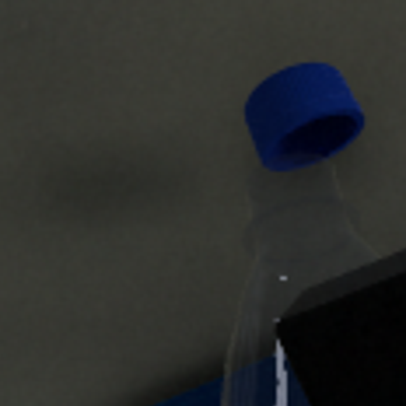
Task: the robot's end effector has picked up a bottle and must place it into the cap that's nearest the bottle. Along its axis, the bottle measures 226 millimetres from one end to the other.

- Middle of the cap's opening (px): [313, 141]
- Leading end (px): [289, 180]
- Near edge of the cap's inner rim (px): [306, 122]
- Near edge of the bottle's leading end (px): [279, 155]
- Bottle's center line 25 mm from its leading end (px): [309, 259]
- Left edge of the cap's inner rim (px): [270, 160]
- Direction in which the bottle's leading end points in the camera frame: [-0.22, -0.81, 0.55]
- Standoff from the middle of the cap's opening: 7 mm
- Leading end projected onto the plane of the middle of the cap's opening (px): [280, 158]
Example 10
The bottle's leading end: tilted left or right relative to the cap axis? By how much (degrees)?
Right, 8 degrees
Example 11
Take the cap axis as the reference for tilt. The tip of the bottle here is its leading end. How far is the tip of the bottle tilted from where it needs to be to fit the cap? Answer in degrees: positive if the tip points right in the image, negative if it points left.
+8°
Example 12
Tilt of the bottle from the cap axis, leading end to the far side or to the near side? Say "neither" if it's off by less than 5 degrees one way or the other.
Far side
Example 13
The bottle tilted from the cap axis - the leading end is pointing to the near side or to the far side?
Far side
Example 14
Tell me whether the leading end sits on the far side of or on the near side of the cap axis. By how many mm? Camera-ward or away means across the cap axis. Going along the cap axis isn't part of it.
Hard to tell from this view: somewhere between 3 mm to the near side and 8 mm to the far side. I'd look again from closer, or from another side.
